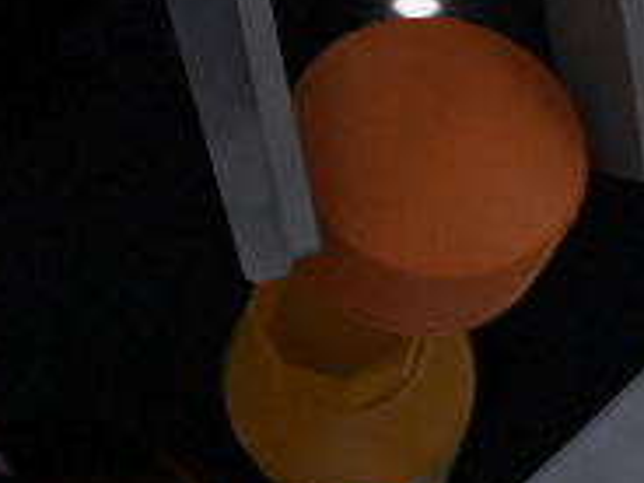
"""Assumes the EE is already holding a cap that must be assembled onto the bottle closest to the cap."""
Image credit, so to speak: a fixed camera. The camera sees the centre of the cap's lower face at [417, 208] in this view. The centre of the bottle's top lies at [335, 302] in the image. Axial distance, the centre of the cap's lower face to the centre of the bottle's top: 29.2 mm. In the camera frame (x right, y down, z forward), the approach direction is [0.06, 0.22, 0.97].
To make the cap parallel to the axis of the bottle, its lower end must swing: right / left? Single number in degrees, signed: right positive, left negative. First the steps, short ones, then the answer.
Lower end at [417, 208]
10 mm back along its center line: [429, 168]
If it were straight, that would be at [418, 168]
The difference has a component of 10.8 px right
At about 9.19 px/mm, that's 10.8 / 9.19 = 1.2 mm
Its back end leans asin(1.2 / 10) = 7° that way, so its lower end points left
Final answer: 7
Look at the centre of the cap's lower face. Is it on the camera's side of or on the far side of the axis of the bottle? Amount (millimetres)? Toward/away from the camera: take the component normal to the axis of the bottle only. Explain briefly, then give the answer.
Lower end at [417, 208], bottle at [335, 302]
Gap along the axis ≈ 29.2 mm
Pushed straight on, it lands at [413, 293]
Its miss has a component of 4.1 px away from the camera
Scale that way ≈ 6.35 px/mm
Offset = 4.1 / 6.35 = 0.6 mm
Final answer: far side, 0.6 mm
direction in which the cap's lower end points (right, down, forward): [-0.06, 0.22, 0.97]
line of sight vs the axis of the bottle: 20°
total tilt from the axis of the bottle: 7°
